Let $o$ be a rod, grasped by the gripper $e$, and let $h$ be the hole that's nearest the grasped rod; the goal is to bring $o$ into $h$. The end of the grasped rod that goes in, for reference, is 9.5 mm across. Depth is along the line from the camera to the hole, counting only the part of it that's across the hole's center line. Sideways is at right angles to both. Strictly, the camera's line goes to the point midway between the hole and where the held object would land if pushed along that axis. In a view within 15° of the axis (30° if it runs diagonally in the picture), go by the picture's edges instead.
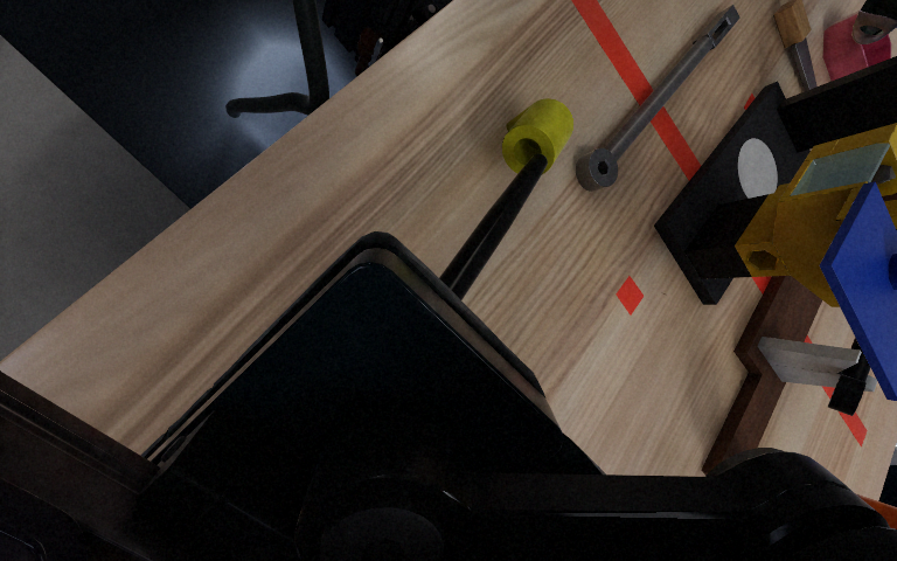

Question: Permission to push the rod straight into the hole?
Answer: No. Swing the rod's tail end 5.5° towards the camera, pivoting on its leading end. Shift the rod 7 mm left and 4 mm away from the camera. Then guide it straight in.
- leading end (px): x=540, y=159
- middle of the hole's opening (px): x=527, y=152
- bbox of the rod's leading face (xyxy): [533, 151, 548, 166]
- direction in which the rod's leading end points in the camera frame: [0.50, -0.71, 0.50]
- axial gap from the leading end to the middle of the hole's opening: 5 mm
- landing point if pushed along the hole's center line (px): x=544, y=154
